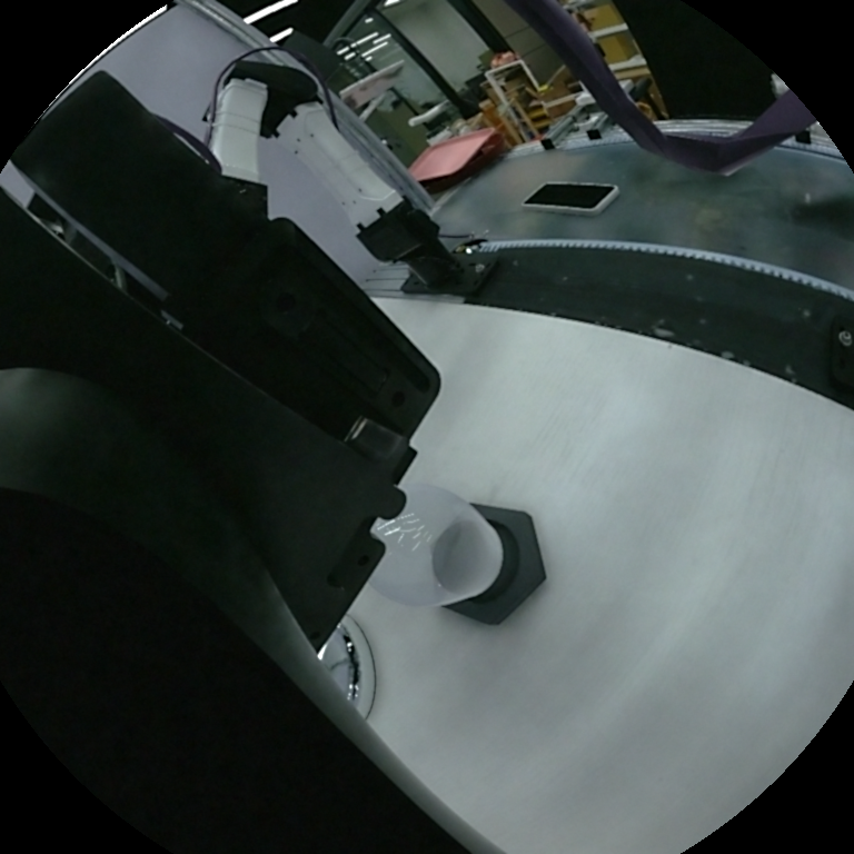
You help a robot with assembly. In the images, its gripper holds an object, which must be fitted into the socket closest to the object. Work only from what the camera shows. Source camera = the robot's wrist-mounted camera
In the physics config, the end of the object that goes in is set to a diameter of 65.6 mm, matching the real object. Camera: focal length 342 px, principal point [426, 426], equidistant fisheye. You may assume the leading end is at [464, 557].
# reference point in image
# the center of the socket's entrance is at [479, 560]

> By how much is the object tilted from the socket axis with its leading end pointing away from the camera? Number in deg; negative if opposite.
4

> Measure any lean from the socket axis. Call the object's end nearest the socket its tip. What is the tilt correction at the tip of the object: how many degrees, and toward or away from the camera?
4° toward the camera

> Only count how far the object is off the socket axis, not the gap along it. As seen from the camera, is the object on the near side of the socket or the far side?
far

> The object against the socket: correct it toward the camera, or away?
toward the camera

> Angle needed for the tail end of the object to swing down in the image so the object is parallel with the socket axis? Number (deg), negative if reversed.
-1

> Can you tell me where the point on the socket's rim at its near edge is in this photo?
[517, 571]

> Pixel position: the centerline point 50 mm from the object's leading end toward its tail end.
[428, 547]

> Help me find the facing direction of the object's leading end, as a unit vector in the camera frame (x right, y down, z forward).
[0.56, 0.43, 0.71]

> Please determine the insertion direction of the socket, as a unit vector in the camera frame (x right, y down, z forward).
[0.60, 0.46, 0.66]

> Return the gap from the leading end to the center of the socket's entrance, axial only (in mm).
6.8 mm

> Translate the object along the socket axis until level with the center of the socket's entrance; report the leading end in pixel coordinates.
[469, 558]

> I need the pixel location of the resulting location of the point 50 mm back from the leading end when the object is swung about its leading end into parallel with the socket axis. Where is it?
[424, 543]

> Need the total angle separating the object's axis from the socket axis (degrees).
4°
